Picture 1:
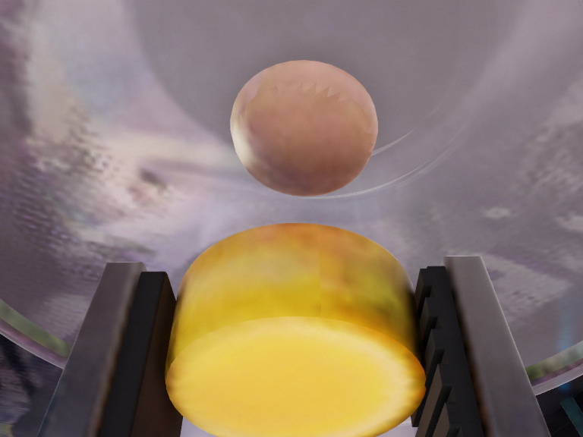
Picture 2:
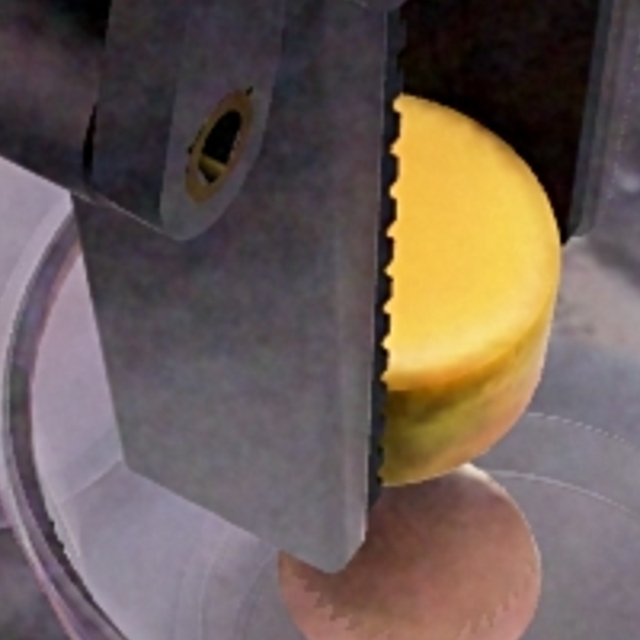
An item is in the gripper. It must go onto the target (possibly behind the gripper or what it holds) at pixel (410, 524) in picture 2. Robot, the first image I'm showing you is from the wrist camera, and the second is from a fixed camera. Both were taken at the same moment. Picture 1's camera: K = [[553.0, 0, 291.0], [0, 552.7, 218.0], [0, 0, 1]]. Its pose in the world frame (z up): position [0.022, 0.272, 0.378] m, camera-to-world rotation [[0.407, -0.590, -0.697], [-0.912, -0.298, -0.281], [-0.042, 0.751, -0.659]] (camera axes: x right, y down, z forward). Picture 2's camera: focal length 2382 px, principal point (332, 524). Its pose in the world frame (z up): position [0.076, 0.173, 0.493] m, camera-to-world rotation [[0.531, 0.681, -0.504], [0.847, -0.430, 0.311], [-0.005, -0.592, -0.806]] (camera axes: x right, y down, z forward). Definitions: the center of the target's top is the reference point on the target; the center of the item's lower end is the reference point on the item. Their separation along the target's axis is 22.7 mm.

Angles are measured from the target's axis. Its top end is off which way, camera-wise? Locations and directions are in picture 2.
Toward the camera.
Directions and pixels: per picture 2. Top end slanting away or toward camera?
toward
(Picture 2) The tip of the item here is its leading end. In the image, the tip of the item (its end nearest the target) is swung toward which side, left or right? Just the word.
left
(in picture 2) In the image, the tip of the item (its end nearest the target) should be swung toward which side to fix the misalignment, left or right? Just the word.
right
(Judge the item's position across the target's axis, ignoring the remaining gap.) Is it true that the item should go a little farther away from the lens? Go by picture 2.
No
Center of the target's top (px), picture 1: (304, 159)
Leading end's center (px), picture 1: (295, 302)
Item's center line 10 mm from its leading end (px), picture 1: (293, 364)
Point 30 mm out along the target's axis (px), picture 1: (297, 327)
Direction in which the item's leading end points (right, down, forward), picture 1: [0.03, -0.68, 0.74]
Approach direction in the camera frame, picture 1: [0.04, -0.75, 0.66]
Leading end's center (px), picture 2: (362, 335)
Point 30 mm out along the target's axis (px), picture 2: (417, 310)
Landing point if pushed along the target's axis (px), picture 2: (361, 494)
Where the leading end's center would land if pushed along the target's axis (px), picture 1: (300, 185)
